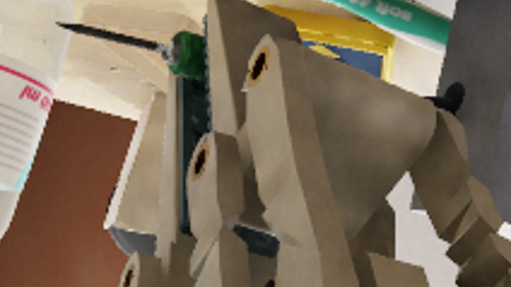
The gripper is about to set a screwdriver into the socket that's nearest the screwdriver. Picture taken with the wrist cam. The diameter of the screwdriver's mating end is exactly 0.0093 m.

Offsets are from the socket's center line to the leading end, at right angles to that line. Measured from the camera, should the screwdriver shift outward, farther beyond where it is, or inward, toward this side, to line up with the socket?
Outward

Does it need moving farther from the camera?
Yes.

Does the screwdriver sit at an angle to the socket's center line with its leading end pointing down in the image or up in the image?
Up

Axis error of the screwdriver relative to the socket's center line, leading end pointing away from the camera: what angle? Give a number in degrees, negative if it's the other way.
13

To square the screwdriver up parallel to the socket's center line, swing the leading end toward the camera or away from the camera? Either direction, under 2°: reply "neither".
Toward

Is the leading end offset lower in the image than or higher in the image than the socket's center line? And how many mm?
Lower, 5.0 mm

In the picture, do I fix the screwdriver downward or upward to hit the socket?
Fix it upward in the picture.

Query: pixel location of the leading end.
[445, 114]

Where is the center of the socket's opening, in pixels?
[452, 98]

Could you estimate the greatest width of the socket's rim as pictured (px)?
35 px

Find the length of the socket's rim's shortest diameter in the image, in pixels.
20 px

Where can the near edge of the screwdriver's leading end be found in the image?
[456, 118]

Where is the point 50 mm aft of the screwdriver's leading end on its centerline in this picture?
[304, 81]

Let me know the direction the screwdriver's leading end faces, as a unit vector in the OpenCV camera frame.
[0.76, 0.14, 0.63]

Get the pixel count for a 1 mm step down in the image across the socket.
3.5

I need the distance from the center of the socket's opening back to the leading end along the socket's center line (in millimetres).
2.4 mm

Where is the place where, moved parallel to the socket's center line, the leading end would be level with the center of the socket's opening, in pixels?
[451, 117]

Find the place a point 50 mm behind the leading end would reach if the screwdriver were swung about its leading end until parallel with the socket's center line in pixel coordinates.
[291, 53]
